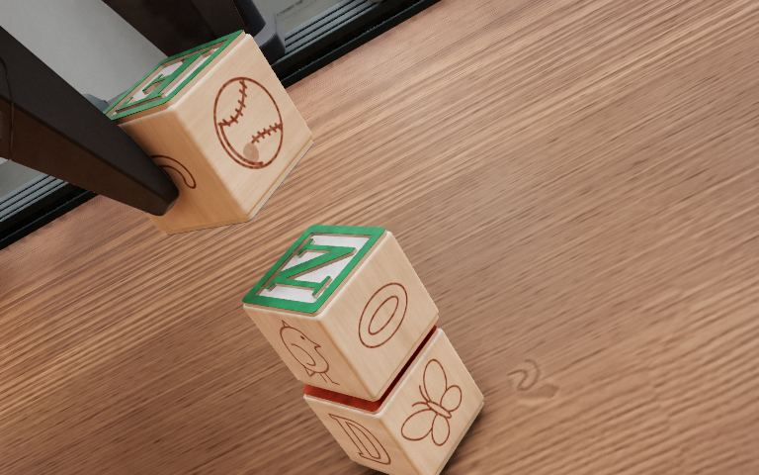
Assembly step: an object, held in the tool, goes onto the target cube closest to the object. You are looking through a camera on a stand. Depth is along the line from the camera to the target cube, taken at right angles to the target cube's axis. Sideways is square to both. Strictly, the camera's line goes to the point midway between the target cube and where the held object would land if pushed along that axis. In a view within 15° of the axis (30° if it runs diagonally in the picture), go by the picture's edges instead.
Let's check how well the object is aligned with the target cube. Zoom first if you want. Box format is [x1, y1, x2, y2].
[100, 0, 470, 370]
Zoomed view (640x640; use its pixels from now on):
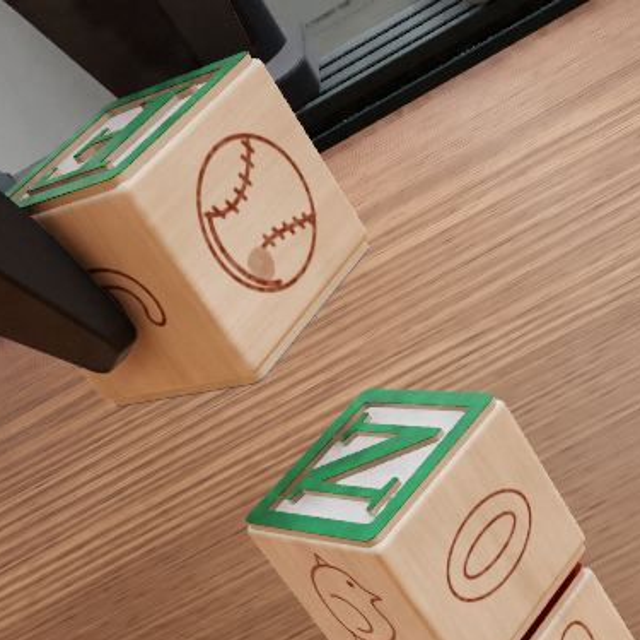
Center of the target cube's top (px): (366, 458)
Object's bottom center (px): (242, 326)
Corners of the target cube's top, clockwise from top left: (364, 387), (497, 392), (370, 543), (240, 522)
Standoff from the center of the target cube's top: 24.9 mm
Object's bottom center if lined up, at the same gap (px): (270, 317)
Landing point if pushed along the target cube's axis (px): (339, 464)
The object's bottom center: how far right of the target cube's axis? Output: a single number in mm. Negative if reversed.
-3.6
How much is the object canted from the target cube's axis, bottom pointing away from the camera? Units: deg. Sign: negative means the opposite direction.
-1
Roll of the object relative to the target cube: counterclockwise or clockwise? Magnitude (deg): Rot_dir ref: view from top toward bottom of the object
Counterclockwise, 11 degrees
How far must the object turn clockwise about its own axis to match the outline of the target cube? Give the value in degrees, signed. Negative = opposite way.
11
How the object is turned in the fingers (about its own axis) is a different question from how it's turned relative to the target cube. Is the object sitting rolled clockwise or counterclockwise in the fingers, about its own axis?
Counterclockwise
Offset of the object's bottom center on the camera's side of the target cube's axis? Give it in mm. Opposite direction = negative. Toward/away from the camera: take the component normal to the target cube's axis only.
-3.3
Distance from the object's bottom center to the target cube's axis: 4.9 mm
